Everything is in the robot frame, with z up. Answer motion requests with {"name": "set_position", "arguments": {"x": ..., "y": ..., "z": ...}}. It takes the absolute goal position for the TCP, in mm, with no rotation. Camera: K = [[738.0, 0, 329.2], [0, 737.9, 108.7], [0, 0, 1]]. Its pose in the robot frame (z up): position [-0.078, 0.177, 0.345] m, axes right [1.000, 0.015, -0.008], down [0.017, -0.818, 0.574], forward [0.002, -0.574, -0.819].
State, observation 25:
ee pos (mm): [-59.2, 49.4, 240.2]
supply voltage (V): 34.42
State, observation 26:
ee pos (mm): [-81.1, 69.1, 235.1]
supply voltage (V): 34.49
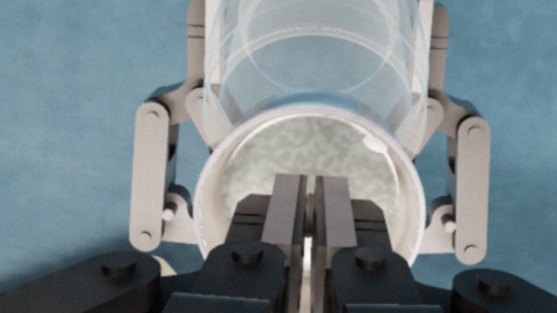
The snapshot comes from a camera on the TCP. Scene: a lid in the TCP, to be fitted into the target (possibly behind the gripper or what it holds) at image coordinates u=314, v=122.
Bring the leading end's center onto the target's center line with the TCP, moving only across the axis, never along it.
{"name": "set_position", "arguments": {"x": -80.9, "y": 68.9, "z": 235.1}}
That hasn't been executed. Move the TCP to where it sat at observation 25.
{"name": "set_position", "arguments": {"x": -59.2, "y": 49.4, "z": 240.2}}
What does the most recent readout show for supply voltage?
34.49 V
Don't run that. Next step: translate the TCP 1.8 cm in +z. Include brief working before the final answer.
Now at [-81.1, 69.1, 235.1]
Move by [0.0, 0.0, 18.0]
x: -81.1 + 0.0 = -81.1
y: 69.1 + 0.0 = 69.1
z: 235.1 + 18.0 = 253.1
Final answer: {"name": "set_position", "arguments": {"x": -81.1, "y": 69.1, "z": 253.1}}
